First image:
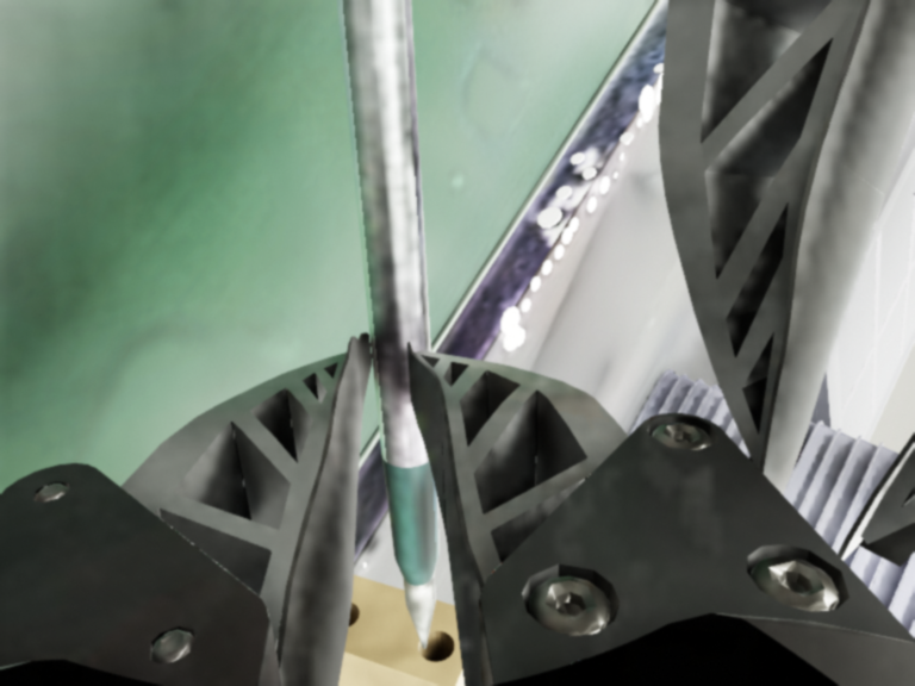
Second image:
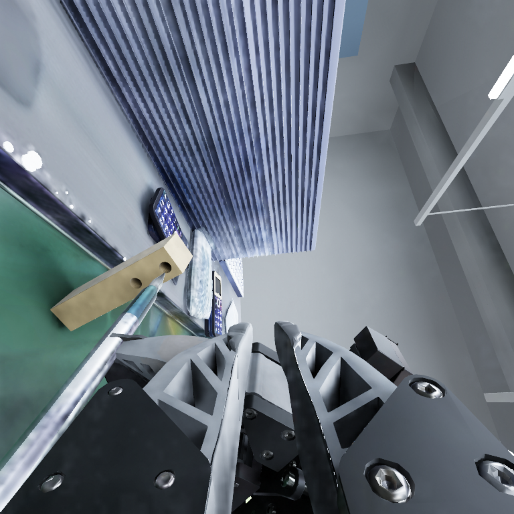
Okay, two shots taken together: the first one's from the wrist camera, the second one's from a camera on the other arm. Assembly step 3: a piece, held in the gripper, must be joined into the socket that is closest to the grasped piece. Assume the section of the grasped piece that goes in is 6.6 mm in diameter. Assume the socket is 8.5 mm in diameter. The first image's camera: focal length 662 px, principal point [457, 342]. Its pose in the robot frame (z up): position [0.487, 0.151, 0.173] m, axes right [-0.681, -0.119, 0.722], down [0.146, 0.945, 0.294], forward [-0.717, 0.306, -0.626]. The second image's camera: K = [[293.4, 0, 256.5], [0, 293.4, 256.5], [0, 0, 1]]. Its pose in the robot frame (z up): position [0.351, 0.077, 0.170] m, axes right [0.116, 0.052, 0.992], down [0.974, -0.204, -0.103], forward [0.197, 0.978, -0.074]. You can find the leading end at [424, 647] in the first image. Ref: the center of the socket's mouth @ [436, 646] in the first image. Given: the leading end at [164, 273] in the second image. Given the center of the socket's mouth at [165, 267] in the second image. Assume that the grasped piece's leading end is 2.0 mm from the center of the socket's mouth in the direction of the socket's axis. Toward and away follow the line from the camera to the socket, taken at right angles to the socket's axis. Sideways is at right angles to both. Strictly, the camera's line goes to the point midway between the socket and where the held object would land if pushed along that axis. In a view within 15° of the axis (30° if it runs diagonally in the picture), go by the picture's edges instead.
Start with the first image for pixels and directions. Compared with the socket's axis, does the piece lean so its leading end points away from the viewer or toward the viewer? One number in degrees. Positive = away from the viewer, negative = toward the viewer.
-1
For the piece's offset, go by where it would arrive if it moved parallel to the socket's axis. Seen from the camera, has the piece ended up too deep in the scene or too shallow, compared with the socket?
Too shallow
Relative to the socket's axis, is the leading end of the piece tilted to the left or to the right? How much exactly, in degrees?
right, 1°
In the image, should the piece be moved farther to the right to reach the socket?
Yes
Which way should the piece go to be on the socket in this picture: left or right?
right
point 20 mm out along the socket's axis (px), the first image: [433, 583]
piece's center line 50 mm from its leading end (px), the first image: [410, 469]
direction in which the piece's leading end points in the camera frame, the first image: [0.03, 0.90, 0.43]
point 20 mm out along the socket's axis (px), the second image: [155, 281]
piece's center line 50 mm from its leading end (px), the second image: [132, 316]
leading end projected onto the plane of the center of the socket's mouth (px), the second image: [165, 271]
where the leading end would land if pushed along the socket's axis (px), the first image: [424, 653]
